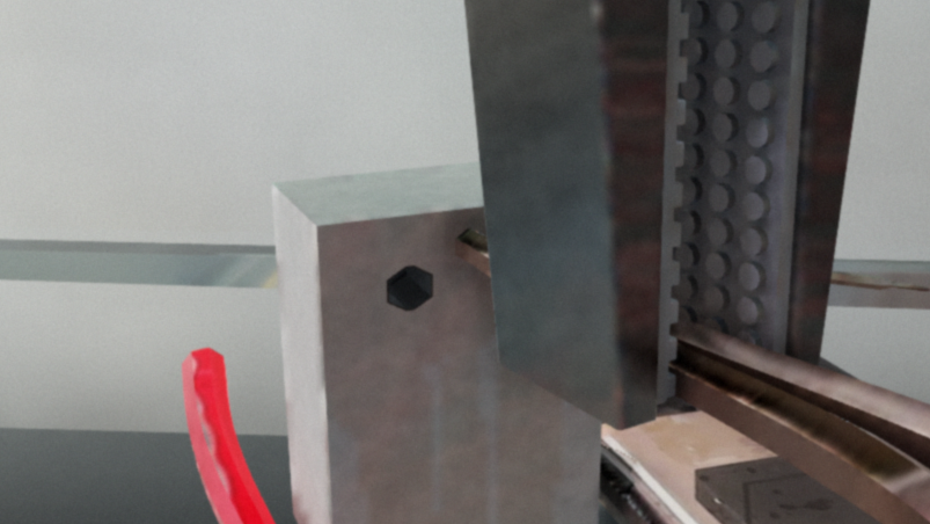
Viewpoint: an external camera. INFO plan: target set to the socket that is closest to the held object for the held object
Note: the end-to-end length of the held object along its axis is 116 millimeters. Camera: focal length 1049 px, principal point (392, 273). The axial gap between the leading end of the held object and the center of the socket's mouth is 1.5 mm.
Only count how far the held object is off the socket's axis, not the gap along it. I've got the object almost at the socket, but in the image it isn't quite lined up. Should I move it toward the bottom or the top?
bottom
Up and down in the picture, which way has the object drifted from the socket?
Up
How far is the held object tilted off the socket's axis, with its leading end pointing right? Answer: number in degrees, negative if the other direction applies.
-7
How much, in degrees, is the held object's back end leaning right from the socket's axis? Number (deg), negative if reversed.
7
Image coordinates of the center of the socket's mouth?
(410, 288)
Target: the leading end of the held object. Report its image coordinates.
(468, 244)
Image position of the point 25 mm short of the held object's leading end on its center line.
(561, 291)
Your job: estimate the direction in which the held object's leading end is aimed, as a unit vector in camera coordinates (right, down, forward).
[-0.43, -0.28, 0.86]
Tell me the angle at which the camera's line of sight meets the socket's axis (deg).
27 degrees
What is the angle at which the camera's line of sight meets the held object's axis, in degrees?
34 degrees
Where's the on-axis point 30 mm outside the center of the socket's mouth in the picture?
(488, 358)
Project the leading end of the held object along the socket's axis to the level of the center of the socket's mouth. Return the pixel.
(465, 242)
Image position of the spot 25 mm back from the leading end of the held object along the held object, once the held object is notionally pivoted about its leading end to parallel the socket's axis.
(541, 294)
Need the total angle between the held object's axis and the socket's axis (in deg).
7 degrees
